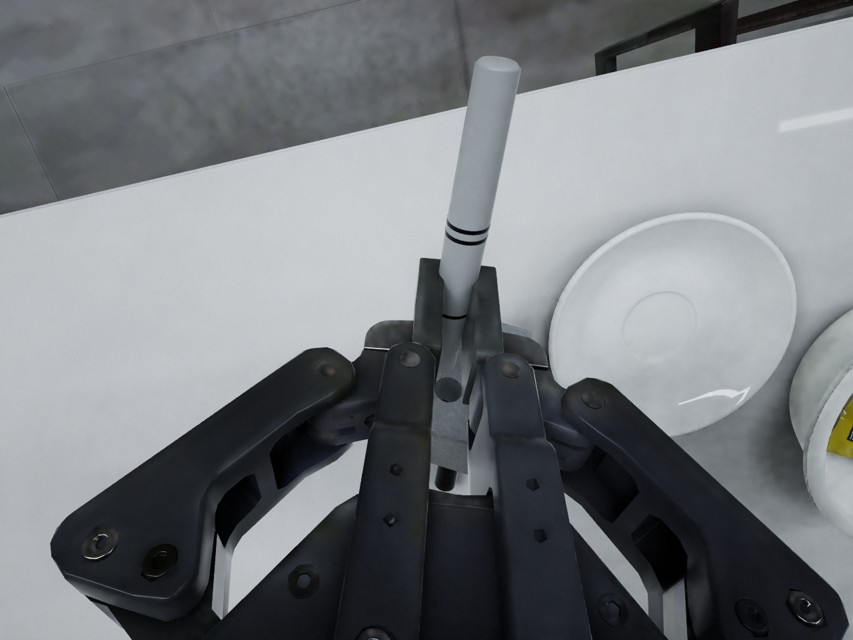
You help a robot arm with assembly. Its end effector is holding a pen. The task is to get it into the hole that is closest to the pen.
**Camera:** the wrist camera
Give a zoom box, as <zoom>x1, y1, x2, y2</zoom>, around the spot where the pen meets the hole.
<zoom>390, 300, 500, 410</zoom>
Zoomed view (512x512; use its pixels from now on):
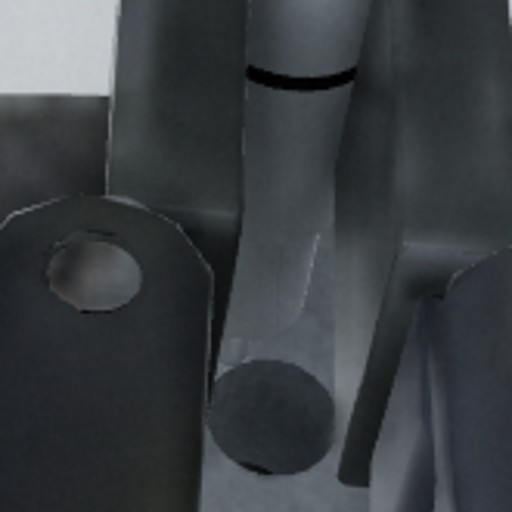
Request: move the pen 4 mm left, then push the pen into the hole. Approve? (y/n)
No. That move goes the wrong way. Swing the pen's back end 4 deg right and 10 deg toward the camera, pivoting on its leading end. Move the pen 4 mm right. Then guide it straight in.
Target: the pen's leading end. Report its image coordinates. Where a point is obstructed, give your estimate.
[228, 360]
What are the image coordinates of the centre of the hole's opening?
[272, 416]
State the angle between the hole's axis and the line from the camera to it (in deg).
30
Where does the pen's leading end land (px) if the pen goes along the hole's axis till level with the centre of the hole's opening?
[217, 401]
